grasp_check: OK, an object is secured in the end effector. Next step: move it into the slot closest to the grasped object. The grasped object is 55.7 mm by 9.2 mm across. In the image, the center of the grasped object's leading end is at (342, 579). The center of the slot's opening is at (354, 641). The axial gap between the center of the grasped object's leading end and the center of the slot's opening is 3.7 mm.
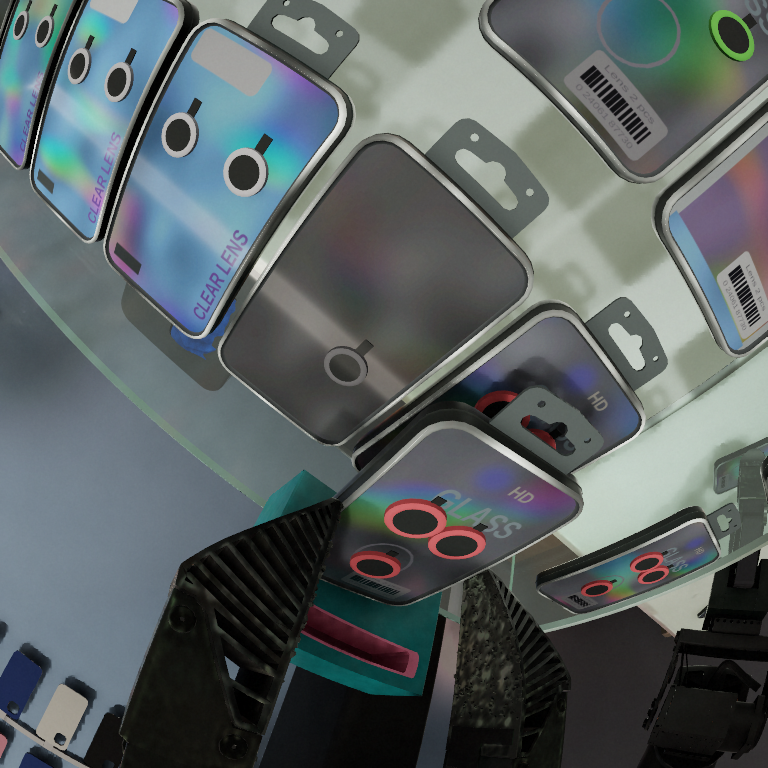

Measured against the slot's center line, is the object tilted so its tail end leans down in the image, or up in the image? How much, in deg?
Up, 6.7°
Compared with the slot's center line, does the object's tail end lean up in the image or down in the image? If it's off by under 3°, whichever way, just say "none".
Up
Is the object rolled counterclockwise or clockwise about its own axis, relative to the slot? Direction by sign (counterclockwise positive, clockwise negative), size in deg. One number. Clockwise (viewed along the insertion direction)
5.0
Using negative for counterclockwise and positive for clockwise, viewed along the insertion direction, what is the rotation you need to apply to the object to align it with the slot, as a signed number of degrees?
+5.0°
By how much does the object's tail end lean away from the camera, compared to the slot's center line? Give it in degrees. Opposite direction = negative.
-3.1
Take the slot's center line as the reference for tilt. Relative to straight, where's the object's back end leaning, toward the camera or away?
It's leaning toward the camera.
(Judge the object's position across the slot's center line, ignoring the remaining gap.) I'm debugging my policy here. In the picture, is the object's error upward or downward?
Upward
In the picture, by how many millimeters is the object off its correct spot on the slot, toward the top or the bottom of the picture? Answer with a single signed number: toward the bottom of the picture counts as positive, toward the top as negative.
-25.6 mm
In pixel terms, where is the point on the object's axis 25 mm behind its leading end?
(378, 559)
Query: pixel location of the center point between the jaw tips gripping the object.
(423, 510)
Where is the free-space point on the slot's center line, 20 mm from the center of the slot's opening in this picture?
(387, 638)
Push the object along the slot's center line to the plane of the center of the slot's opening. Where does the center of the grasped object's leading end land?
(337, 581)
